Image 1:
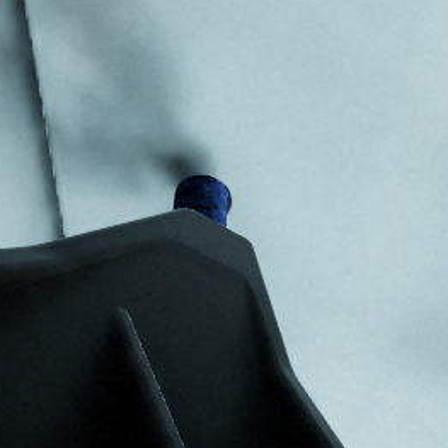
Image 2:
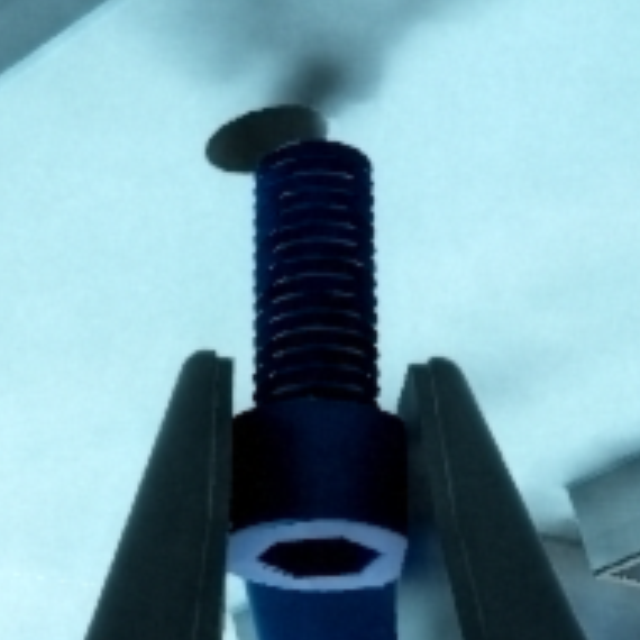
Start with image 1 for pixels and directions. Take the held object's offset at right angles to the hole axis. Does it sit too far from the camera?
No.

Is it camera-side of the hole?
Yes.

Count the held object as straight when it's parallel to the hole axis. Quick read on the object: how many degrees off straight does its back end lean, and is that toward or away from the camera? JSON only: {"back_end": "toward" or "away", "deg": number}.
{"back_end": "away", "deg": 7}

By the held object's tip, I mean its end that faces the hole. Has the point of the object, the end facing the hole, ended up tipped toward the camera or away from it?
Toward the camera

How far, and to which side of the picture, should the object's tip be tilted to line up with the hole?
11° to the left
